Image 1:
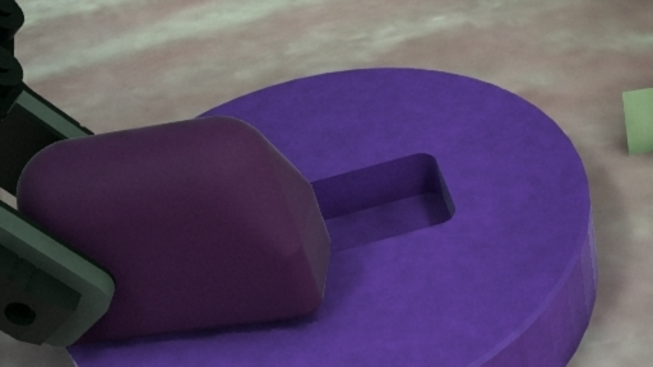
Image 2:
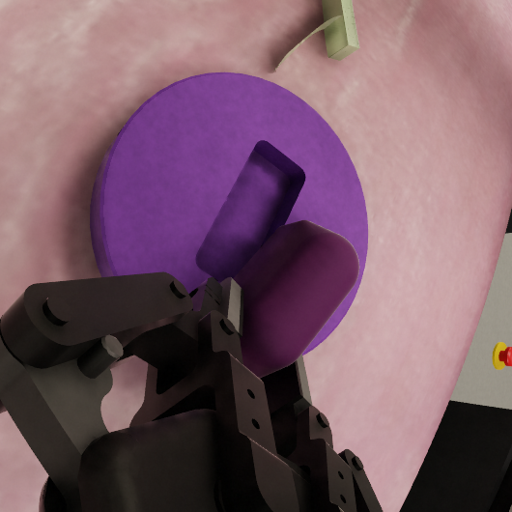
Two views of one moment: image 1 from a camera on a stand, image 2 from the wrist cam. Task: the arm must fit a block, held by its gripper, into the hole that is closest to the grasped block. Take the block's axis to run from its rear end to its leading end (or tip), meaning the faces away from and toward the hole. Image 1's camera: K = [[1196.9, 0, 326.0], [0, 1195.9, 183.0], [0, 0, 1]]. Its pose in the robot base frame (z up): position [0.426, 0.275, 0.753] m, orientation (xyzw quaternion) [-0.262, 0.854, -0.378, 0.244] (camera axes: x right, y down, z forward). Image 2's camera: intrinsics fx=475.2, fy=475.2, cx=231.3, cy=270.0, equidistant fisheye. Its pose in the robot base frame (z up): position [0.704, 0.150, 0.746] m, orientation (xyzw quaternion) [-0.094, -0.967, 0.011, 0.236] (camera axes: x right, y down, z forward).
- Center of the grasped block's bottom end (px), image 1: (192, 291)
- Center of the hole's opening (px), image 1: (313, 218)
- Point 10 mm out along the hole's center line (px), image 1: (304, 186)
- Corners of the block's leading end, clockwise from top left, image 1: (80, 269), (334, 233), (321, 316), (47, 350)
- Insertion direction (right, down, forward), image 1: [0.22, 0.77, 0.60]
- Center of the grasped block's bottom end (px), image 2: (258, 298)
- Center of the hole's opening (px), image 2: (255, 214)
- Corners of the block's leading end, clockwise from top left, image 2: (283, 220), (322, 267), (231, 380), (183, 334)
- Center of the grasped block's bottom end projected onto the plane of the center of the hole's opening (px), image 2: (255, 298)
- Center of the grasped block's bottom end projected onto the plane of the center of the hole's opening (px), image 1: (195, 298)
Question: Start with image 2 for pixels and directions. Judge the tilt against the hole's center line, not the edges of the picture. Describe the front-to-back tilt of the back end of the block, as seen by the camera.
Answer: Leaning toward the camera
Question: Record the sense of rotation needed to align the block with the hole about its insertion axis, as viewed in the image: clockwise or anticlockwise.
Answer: anticlockwise
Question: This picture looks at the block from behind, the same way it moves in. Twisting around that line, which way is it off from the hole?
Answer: Clockwise.
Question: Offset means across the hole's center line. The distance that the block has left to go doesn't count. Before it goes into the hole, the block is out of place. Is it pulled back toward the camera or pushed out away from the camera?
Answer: Pulled back
